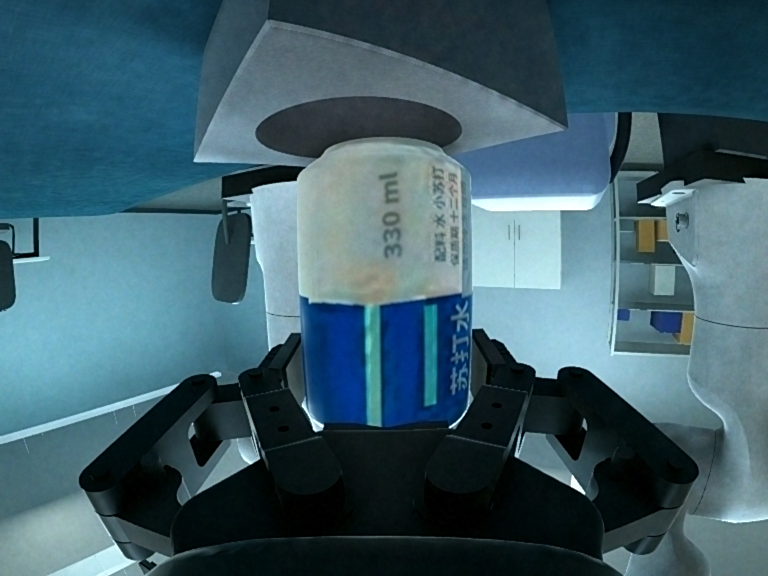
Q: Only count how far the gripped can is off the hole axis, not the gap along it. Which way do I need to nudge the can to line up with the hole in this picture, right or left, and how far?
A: Left, 8.6 mm

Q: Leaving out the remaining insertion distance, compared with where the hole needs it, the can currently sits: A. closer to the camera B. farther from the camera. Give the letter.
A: B

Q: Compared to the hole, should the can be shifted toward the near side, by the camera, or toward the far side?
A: Toward the near side, 22.5 mm.
